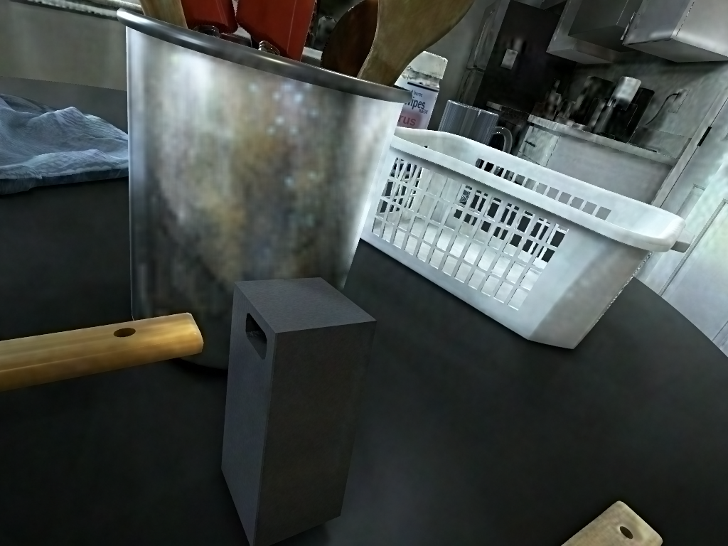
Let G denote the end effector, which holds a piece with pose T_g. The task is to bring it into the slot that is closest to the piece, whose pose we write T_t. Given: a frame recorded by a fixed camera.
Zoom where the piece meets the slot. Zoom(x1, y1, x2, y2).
zoom(0, 150, 340, 490)
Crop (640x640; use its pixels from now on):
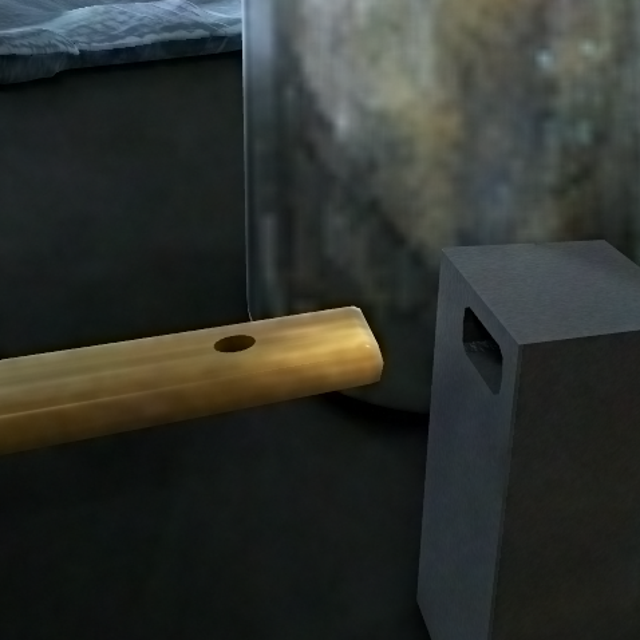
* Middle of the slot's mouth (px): x=481, y=349
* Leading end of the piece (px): x=373, y=341
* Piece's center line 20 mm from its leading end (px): x=237, y=363
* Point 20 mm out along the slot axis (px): x=359, y=364
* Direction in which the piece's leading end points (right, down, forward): [0.84, -0.10, 0.54]
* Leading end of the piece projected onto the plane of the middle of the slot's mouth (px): x=468, y=330
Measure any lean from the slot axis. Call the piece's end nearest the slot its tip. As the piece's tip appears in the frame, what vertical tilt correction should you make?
Tip tilted down
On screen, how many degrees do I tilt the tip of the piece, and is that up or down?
3.3°, down
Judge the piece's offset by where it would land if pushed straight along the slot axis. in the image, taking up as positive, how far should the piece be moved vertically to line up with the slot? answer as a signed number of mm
-4 mm
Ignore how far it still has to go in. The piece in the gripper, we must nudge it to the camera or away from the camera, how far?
To the camera, 6 mm.
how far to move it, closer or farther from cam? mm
closer, 6 mm
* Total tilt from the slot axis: 3.7°
